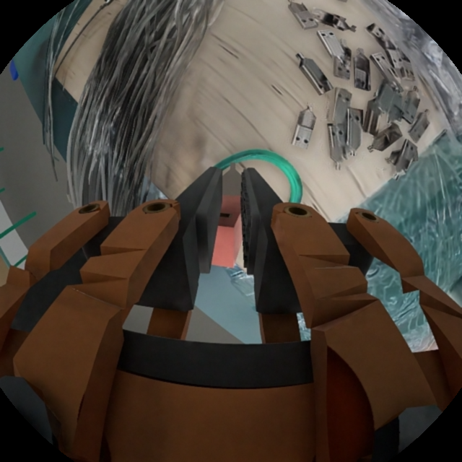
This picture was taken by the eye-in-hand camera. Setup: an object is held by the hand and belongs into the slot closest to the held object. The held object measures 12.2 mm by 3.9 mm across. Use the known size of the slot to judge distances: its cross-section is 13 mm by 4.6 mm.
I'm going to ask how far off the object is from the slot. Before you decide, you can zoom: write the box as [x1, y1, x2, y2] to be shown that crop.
[180, 140, 280, 240]
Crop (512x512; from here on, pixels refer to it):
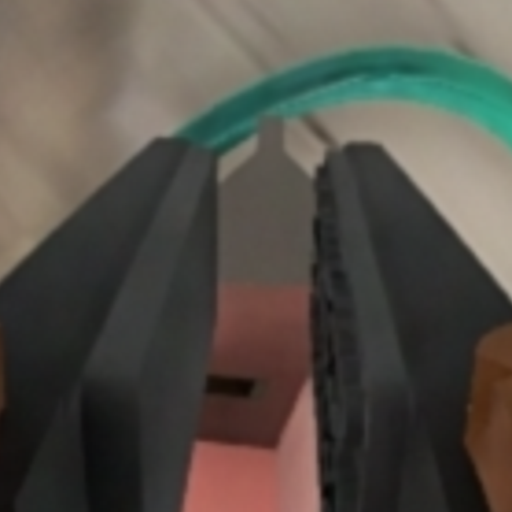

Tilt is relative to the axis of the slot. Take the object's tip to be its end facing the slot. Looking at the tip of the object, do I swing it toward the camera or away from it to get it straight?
Away

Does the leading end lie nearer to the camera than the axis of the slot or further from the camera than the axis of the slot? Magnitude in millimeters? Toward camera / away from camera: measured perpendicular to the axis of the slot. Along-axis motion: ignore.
Further, 0.6 mm

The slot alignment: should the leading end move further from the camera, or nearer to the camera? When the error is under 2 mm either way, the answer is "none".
none

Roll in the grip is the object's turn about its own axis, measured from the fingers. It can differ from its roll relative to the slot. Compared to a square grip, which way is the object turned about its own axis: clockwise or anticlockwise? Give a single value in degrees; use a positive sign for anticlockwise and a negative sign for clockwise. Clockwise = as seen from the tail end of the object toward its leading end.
-11.4

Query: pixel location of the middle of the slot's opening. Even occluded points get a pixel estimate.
[197, 382]

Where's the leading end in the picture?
[263, 284]

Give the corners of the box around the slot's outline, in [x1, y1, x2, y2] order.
[137, 369, 257, 397]

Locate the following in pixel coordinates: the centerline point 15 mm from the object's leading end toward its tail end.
[267, 148]

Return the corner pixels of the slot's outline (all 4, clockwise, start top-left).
[150, 369], [257, 380], [248, 397], [137, 386]

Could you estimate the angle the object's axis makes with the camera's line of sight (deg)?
88.3°

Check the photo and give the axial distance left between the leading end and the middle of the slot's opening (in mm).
11.5 mm

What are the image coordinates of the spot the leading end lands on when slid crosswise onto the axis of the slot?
[195, 287]
